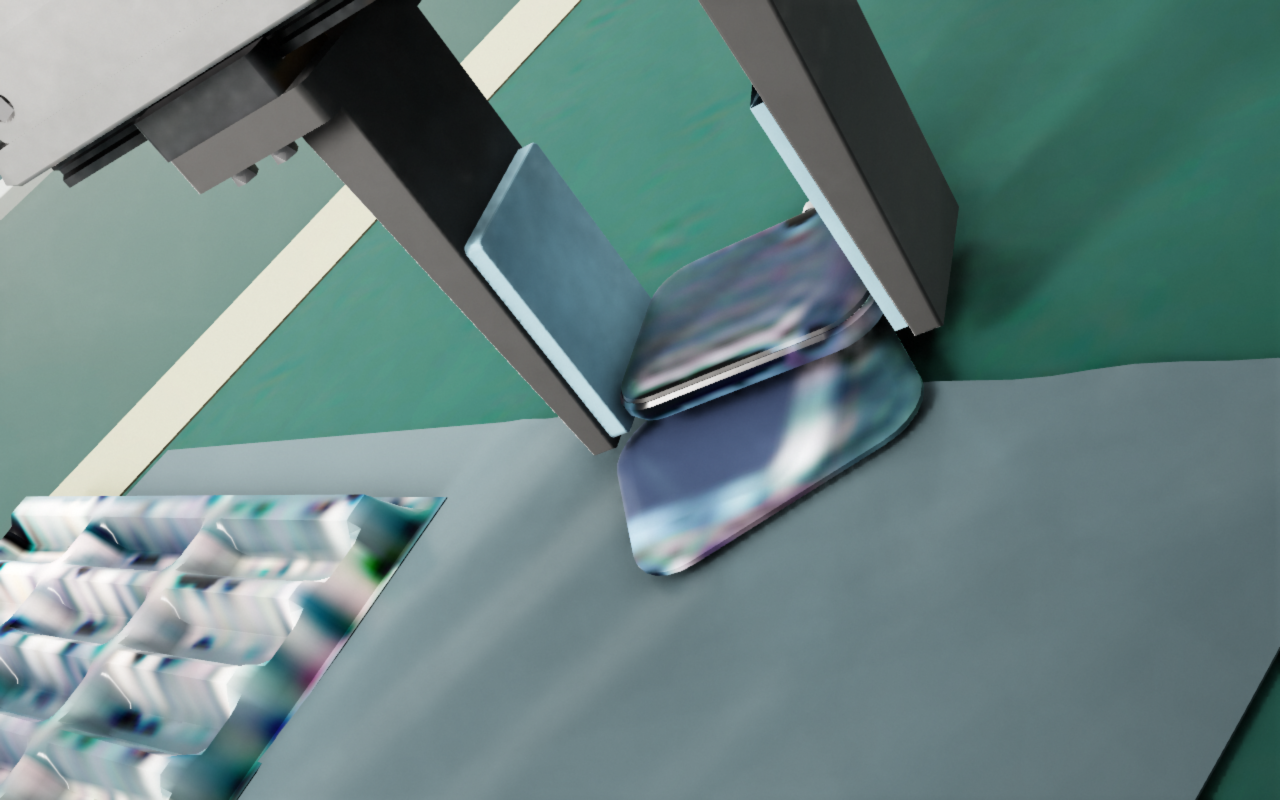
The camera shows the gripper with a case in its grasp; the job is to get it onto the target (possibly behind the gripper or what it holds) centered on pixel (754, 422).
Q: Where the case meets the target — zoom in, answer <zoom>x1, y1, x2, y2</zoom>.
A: <zoom>430, 30, 1180, 780</zoom>
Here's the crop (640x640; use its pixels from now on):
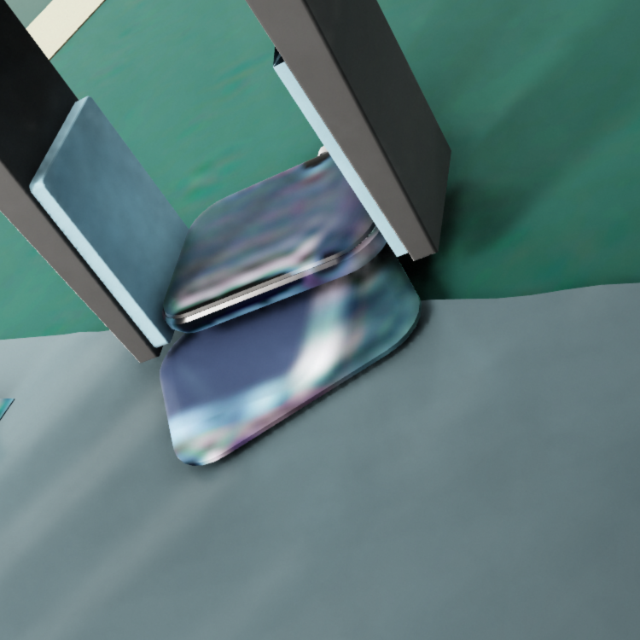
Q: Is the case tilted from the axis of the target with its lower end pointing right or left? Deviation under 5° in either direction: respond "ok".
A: ok
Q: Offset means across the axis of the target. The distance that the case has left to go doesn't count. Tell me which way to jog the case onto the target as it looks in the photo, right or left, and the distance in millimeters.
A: Left, 11.7 millimeters
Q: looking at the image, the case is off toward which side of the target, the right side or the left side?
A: the right side
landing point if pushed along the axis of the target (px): [298, 249]
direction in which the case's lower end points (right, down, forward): [0.56, 0.70, 0.45]
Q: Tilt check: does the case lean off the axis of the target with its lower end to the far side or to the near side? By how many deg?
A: 2° to the near side
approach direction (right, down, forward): [0.56, 0.68, 0.48]
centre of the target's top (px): [277, 335]
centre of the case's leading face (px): [291, 241]
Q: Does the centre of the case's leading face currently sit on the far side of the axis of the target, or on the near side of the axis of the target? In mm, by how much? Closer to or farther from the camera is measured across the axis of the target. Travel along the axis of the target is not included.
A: 18.8 mm to the far side
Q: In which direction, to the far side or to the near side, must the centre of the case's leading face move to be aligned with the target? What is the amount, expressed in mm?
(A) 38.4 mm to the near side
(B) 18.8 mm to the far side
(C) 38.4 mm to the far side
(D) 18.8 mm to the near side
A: D
